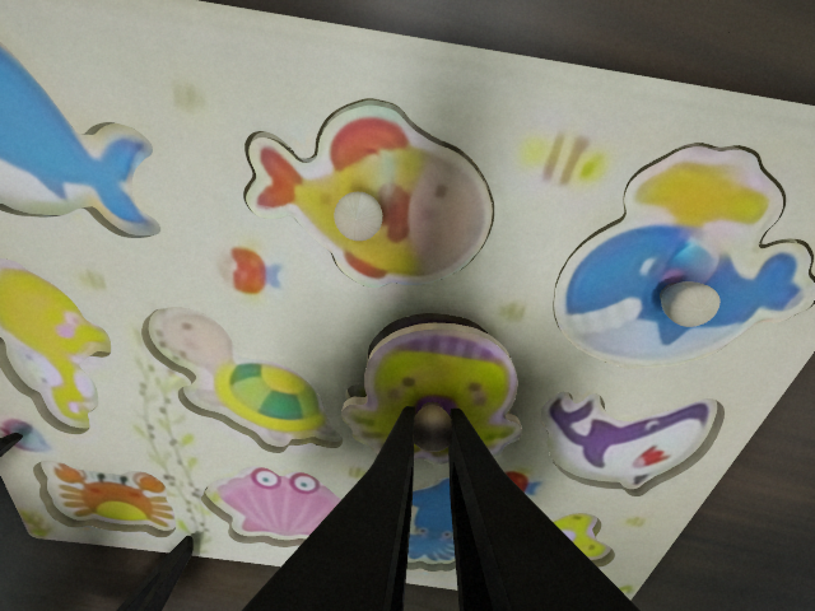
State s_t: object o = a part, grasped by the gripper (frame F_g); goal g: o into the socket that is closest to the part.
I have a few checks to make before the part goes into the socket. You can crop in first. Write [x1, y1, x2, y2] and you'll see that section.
[230, 210, 550, 530]
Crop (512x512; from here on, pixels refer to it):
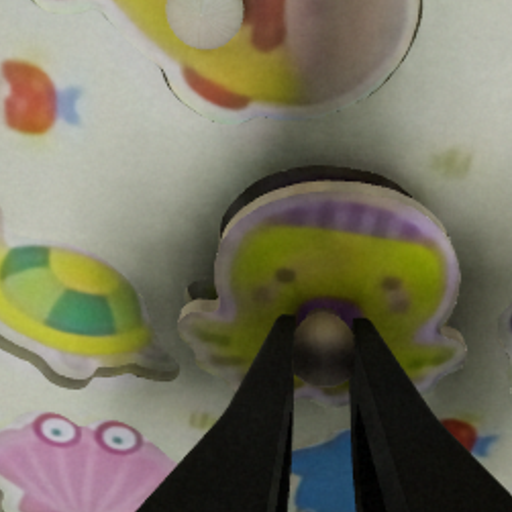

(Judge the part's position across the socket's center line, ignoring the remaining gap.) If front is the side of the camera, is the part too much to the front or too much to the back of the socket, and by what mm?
Too much to the front, 5 mm.

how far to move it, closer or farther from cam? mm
farther, 5 mm

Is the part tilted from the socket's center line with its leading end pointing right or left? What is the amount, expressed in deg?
Right, 1 deg

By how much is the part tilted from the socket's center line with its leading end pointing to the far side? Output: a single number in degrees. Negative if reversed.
-4

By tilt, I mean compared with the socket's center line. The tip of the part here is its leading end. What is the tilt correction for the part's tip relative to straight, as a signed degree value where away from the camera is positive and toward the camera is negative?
+4°
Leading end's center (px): (326, 307)
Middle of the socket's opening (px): (320, 288)
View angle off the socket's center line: 38 deg
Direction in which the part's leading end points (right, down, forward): [0.04, -0.47, 0.88]
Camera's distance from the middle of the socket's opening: 13.1 cm

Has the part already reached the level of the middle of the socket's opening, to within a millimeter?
No
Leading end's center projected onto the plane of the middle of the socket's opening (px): (324, 270)
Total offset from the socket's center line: 5 mm
